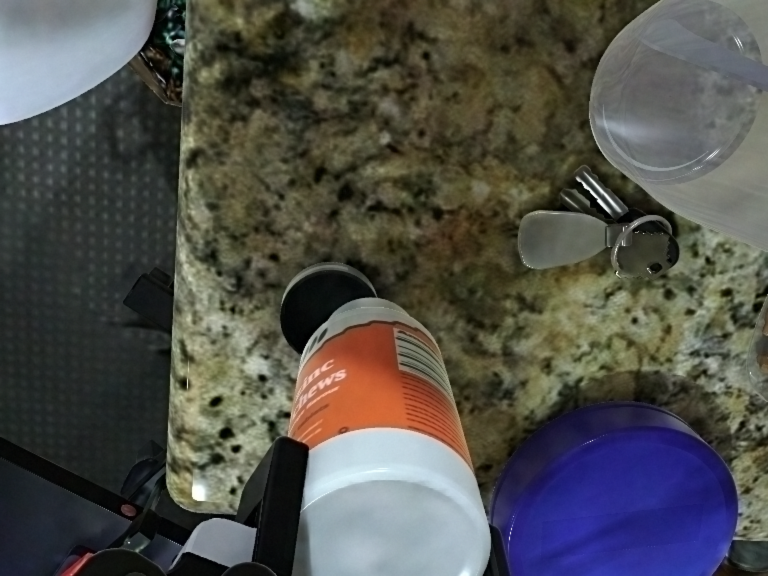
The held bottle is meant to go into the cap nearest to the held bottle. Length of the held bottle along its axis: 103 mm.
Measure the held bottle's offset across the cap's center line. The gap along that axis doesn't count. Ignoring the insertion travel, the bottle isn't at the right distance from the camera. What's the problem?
It's too far from the camera.

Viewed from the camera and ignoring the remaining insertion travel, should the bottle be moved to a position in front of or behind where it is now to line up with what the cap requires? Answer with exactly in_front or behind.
in_front

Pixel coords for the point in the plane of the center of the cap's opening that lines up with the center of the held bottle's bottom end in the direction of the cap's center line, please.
(368, 332)

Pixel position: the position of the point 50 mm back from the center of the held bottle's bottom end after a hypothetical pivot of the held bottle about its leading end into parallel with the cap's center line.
(383, 404)

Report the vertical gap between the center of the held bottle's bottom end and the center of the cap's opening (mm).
8.4 mm

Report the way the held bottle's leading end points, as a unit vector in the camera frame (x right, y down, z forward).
[-0.05, -0.39, 0.92]

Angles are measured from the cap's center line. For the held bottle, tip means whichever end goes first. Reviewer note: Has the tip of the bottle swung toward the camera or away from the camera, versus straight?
The tip has swung 5° toward the camera.

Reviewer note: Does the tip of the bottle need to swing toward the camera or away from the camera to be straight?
The tip needs to swing 5° away from the camera.

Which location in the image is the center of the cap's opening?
(330, 318)

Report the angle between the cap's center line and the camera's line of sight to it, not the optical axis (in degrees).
21°

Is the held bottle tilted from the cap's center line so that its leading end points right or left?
right

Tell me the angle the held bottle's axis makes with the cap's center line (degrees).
6°

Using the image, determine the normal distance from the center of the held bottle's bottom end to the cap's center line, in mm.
16.1 mm
